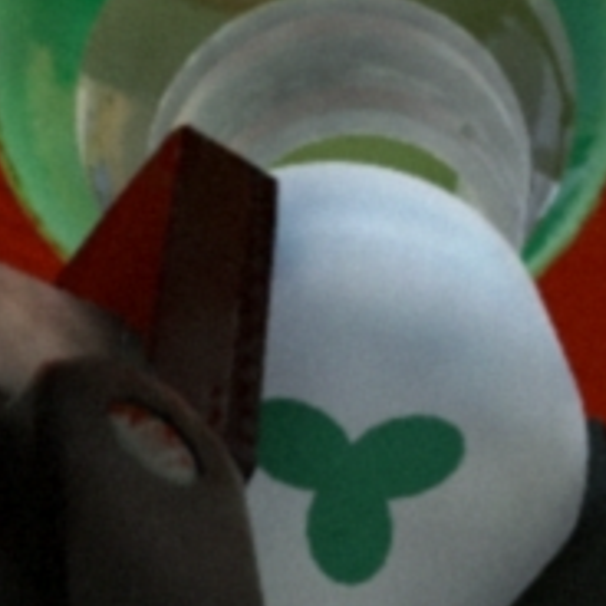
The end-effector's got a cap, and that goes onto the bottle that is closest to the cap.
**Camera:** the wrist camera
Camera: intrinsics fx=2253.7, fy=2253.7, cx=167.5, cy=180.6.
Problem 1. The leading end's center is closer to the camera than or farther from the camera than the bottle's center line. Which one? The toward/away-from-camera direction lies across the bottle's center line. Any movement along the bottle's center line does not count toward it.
Closer
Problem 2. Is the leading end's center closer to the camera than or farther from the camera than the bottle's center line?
Closer
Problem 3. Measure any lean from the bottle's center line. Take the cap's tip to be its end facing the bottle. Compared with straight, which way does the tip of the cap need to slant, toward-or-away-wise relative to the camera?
Toward the camera
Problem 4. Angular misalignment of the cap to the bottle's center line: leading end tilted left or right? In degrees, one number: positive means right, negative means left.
-1
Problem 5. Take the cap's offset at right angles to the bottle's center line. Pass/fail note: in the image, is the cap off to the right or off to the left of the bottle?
Off to the left
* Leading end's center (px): [326, 369]
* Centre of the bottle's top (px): [356, 262]
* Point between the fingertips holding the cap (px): [330, 401]
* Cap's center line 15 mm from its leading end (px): [344, 467]
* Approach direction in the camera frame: [0.00, -0.36, 0.93]
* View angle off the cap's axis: 24°
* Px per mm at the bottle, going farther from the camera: 11.9
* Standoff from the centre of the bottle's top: 21.6 mm
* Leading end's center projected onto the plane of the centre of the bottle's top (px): [307, 247]
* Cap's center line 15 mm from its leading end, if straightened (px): [342, 474]
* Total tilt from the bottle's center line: 2°
